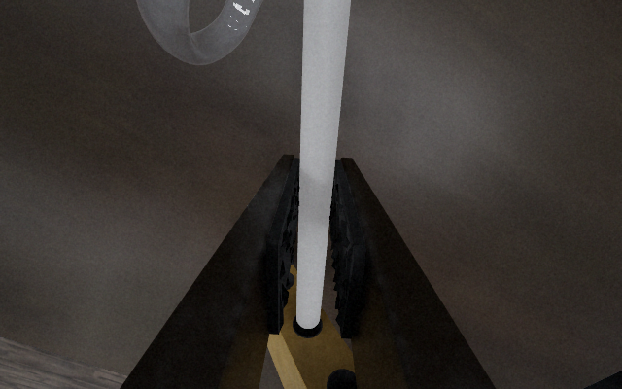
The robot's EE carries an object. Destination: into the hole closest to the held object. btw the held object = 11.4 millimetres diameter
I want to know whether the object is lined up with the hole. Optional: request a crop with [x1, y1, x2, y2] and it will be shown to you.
[230, 230, 370, 370]
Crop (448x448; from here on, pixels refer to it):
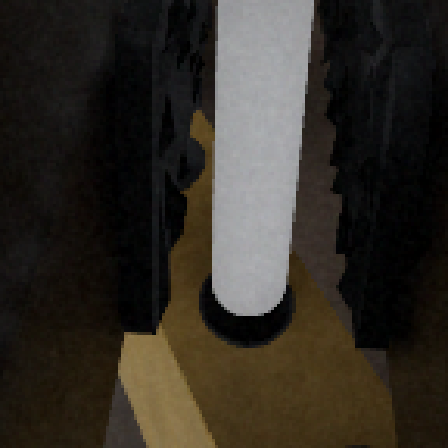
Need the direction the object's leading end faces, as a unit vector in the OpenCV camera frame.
[-0.04, 0.86, 0.52]
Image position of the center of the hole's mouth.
(247, 300)
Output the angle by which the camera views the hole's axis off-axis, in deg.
36 degrees
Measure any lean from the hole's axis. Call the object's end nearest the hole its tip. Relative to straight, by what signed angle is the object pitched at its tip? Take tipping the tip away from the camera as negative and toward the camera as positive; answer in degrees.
-4°
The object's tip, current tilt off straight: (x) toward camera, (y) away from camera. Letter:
y
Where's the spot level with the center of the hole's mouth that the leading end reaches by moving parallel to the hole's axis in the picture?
(248, 291)
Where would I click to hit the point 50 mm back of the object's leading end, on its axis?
(264, 28)
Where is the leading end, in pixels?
(248, 282)
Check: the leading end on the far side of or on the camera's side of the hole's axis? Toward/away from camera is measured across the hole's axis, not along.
far side
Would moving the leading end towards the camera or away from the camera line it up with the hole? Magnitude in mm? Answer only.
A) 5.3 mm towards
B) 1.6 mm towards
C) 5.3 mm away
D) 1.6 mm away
B
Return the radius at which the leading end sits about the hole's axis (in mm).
1.6 mm
